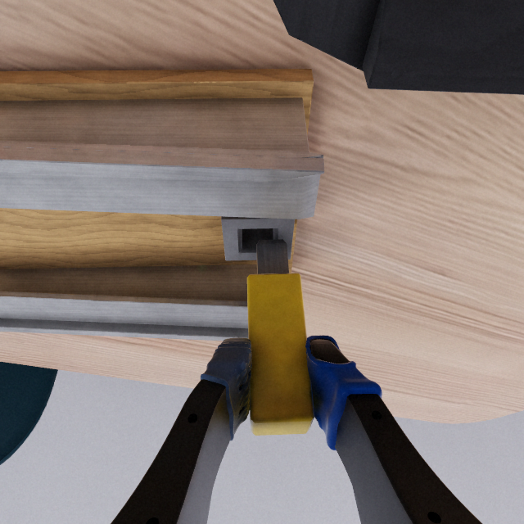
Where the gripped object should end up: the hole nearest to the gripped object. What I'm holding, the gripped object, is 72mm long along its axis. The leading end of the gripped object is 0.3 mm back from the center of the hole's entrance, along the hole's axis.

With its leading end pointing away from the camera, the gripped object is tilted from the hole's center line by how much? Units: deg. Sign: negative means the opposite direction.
-1

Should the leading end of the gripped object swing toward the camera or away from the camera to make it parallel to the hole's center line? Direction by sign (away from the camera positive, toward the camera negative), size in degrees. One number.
1

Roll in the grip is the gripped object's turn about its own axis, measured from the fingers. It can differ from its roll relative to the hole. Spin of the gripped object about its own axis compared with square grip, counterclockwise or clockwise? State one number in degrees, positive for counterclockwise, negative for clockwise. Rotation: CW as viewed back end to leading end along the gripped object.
0

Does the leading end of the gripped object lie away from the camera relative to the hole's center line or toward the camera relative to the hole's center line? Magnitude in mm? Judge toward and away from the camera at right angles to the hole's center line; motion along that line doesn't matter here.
Away, 3.4 mm

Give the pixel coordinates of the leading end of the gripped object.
(271, 246)

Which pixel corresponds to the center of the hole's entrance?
(258, 241)

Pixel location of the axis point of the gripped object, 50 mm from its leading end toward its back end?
(277, 363)

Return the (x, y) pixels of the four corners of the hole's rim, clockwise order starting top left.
(238, 229), (277, 229), (276, 251), (240, 252)

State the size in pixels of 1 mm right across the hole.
2.5

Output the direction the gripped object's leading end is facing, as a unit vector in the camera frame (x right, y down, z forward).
[-0.04, -0.84, 0.54]

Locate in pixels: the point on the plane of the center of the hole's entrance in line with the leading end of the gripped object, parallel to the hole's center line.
(270, 245)

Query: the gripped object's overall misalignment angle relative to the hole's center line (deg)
1°
